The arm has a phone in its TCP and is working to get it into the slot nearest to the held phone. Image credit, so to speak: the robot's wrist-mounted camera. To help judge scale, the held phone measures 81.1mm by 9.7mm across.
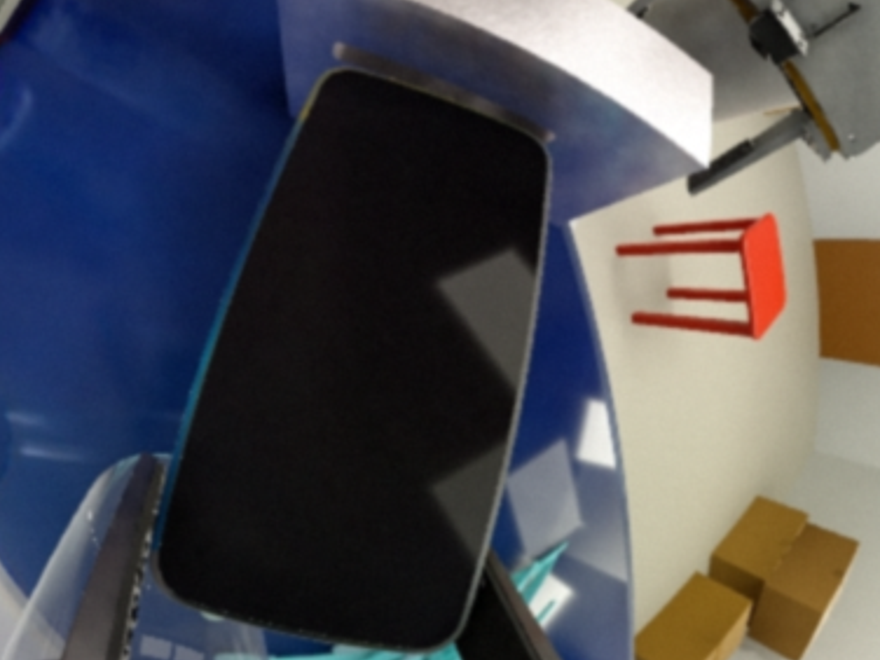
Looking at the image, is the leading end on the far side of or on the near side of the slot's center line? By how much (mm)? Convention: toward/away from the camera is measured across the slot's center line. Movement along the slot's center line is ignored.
Near side, 2 mm
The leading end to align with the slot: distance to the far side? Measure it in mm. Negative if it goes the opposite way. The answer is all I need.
2
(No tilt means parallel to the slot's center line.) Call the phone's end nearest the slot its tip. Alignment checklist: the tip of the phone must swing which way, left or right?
right
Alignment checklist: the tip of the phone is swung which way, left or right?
left
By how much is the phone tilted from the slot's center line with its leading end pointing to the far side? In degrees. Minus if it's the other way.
14
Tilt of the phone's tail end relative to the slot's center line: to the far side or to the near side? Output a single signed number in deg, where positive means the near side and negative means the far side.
14
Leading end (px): (441, 103)
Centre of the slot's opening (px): (446, 90)
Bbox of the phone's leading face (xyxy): [342, 65, 535, 143]
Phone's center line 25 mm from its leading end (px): (427, 158)
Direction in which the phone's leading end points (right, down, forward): [0.25, -0.94, 0.25]
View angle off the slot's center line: 56°
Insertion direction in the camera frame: [0.34, -0.94, 0.01]
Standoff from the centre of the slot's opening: 7 mm
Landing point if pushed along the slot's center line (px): (447, 87)
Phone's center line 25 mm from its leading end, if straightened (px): (418, 165)
